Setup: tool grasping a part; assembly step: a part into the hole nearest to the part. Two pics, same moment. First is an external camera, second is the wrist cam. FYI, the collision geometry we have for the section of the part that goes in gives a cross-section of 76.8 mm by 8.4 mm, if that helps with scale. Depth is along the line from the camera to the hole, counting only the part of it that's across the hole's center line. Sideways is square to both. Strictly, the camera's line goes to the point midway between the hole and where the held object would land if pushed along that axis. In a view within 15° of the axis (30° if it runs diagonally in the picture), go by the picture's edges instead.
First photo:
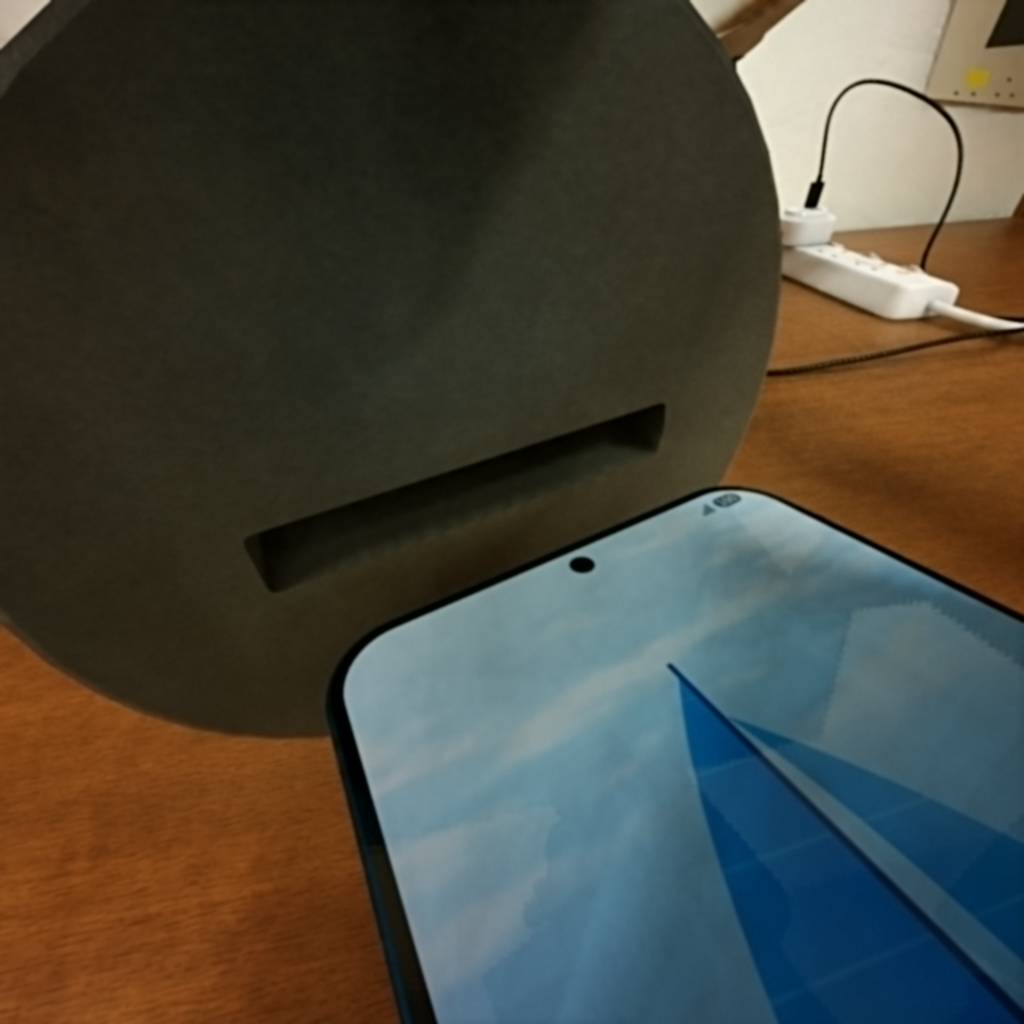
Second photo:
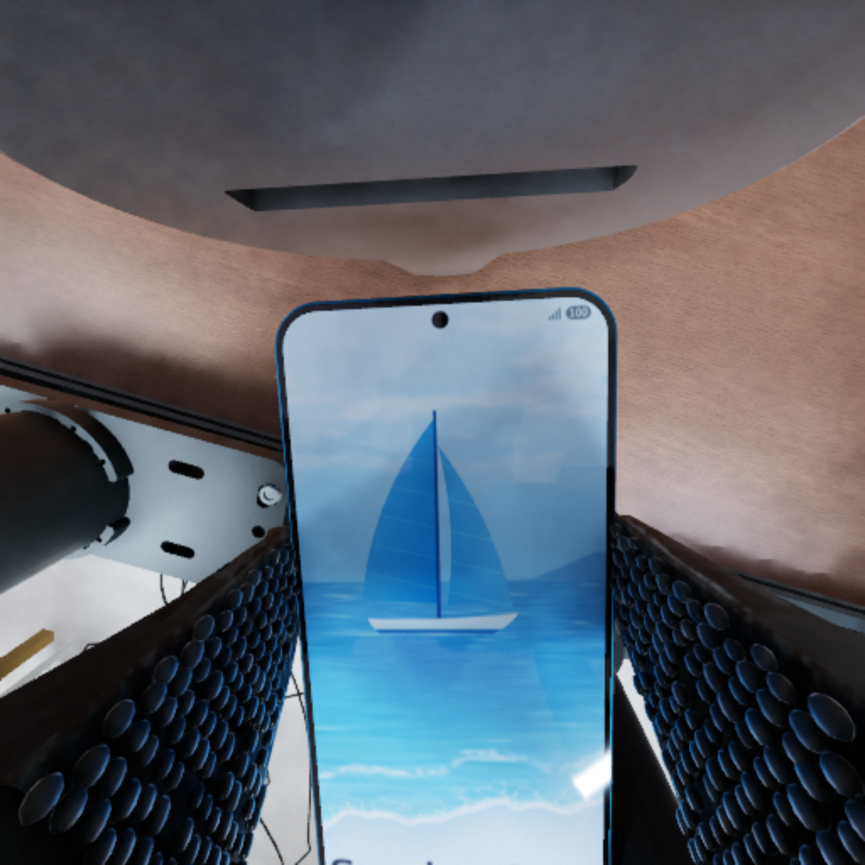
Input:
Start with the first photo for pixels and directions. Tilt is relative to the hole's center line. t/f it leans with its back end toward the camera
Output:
true
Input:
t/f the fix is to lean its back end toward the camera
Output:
false
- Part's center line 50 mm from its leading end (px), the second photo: [449, 510]
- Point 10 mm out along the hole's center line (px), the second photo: [428, 243]
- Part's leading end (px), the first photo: [565, 561]
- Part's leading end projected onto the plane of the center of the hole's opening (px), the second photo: [442, 194]
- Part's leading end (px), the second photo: [444, 295]
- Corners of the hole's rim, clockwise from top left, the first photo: [239, 538], [669, 400], [659, 453], [270, 595]
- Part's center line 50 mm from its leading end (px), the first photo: [898, 890]
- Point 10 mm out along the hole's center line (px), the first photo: [517, 518]
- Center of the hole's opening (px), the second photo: [426, 190]
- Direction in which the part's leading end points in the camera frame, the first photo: [-0.46, -0.46, 0.76]
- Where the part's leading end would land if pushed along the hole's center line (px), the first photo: [506, 493]
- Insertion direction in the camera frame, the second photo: [-0.03, -0.97, -0.23]
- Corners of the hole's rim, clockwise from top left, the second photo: [220, 190], [644, 164], [616, 190], [254, 211]
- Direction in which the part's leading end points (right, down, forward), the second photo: [-0.03, -0.99, -0.11]
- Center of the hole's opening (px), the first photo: [491, 487]
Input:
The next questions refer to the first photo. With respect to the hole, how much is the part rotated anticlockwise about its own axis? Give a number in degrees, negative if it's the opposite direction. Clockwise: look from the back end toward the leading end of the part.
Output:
-1
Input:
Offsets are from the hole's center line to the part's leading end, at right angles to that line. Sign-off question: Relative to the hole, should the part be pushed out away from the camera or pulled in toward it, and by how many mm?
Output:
In toward the camera, 3.8 mm
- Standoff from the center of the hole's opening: 20.4 mm
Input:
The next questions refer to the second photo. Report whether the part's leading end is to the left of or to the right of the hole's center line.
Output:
Right
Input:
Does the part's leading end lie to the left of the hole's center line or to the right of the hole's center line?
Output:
Right
